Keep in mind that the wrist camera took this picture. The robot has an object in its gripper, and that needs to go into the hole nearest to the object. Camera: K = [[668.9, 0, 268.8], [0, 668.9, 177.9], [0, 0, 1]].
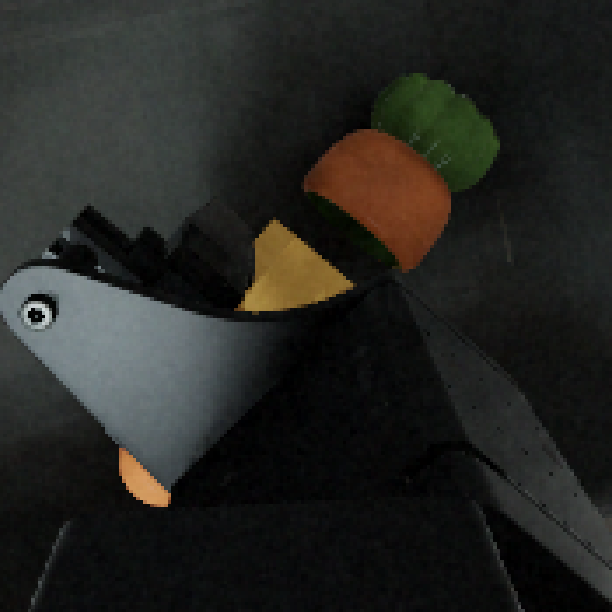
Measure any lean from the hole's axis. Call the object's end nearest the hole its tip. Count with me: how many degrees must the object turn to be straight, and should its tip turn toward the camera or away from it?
6 degrees, away from the camera.
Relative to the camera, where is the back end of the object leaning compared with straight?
Away from the camera
